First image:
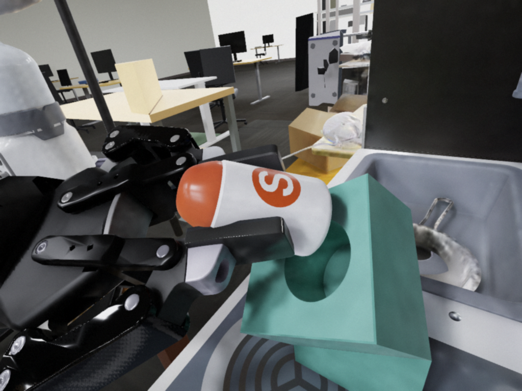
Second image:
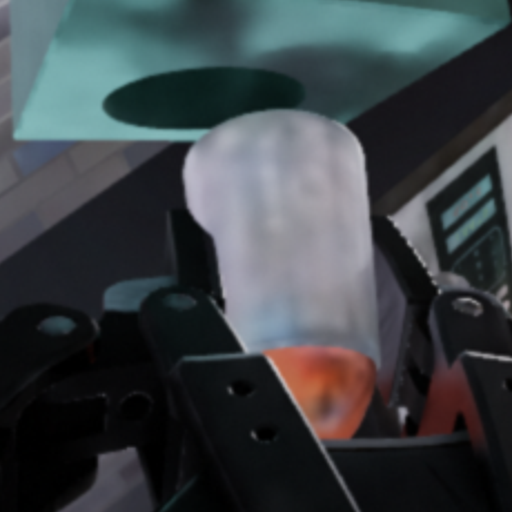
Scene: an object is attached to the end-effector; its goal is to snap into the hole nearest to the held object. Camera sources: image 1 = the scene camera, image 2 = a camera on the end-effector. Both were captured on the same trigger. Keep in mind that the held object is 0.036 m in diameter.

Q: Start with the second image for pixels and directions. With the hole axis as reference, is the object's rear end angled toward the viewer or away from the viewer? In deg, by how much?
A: Toward, 20 degrees
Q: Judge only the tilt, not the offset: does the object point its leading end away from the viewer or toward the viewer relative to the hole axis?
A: Away
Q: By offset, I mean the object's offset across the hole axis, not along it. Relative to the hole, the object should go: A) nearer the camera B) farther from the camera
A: A
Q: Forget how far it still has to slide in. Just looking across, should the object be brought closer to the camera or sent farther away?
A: closer
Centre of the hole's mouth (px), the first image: (314, 258)
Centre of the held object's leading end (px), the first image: (311, 217)
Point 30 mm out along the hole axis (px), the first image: (265, 234)
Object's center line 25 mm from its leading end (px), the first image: (260, 206)
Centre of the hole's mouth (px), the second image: (204, 101)
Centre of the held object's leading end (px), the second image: (272, 158)
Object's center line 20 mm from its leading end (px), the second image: (282, 247)
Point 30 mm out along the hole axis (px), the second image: (215, 257)
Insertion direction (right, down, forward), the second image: [-0.05, -0.99, 0.09]
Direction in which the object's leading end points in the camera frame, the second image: [0.00, -0.91, 0.42]
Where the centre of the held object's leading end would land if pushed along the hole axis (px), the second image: (268, 112)
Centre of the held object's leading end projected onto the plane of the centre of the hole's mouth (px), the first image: (324, 225)
